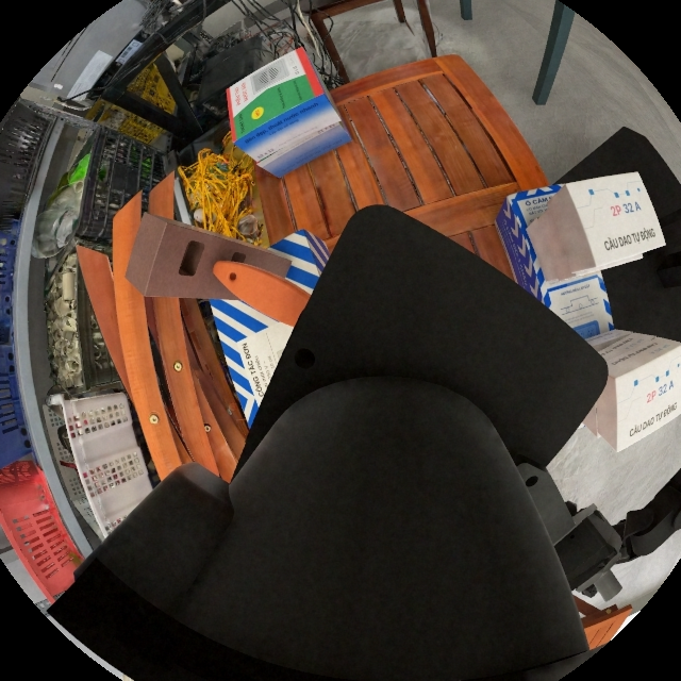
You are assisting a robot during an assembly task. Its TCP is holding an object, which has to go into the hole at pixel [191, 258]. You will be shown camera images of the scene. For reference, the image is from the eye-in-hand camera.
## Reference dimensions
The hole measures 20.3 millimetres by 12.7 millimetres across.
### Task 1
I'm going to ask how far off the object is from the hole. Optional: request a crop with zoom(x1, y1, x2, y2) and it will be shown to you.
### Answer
zoom(160, 210, 320, 370)
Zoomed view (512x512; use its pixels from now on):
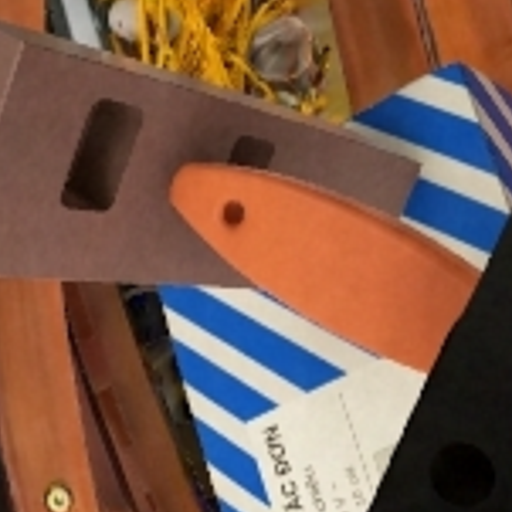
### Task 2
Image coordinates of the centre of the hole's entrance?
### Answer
(102, 157)
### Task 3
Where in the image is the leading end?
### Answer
(180, 179)
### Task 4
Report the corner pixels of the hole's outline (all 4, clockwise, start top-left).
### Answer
(95, 96), (147, 109), (110, 213), (56, 207)
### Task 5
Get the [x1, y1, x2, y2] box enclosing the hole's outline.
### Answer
[56, 96, 147, 213]
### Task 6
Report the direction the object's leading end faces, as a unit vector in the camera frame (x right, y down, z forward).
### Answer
[-0.88, -0.47, 0.02]
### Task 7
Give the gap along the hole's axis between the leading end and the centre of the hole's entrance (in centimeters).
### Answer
0.27
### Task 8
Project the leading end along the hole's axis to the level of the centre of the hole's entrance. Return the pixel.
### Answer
(172, 175)
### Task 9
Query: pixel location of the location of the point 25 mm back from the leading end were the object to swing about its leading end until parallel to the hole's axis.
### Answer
(266, 228)
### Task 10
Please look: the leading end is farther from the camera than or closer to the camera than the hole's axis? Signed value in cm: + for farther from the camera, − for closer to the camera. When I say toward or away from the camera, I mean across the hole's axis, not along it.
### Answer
1.80
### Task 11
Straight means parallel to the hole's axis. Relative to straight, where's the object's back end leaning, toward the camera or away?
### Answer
It's leaning away from the camera.
